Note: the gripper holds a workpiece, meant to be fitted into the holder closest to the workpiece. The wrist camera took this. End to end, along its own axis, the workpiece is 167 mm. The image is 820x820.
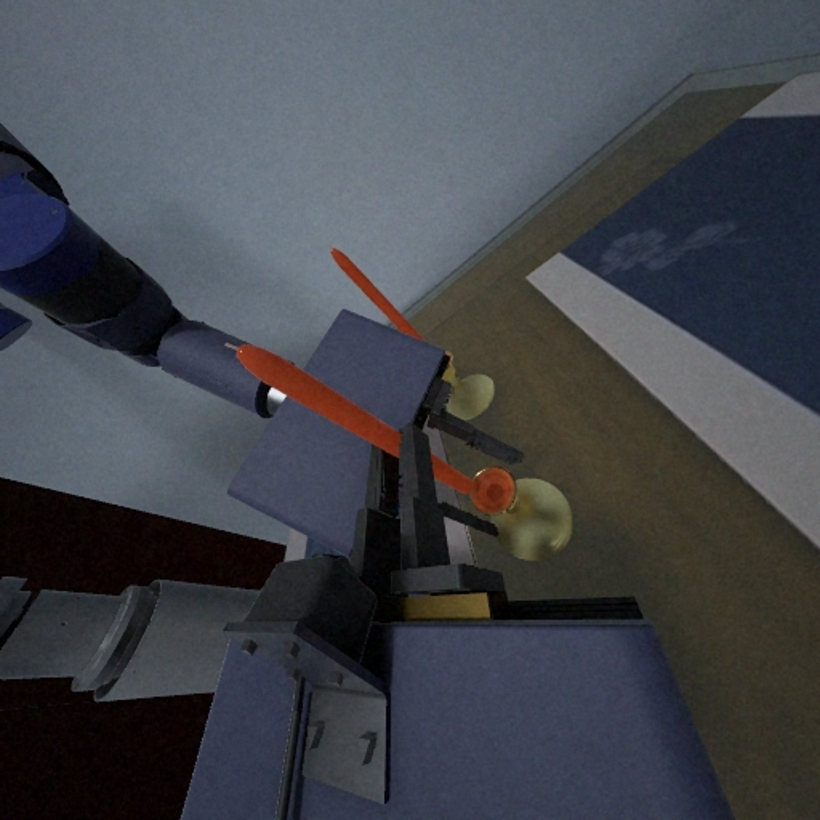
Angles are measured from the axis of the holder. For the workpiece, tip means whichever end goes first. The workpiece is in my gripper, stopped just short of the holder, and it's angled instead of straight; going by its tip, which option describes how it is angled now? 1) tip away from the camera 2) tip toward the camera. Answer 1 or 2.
1
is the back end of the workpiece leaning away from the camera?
no
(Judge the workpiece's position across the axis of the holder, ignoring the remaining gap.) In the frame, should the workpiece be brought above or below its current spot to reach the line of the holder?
Above
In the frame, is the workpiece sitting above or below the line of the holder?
Below
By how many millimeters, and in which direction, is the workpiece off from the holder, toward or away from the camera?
12.2 mm away from the camera
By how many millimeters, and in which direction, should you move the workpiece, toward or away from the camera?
12.2 mm toward the camera
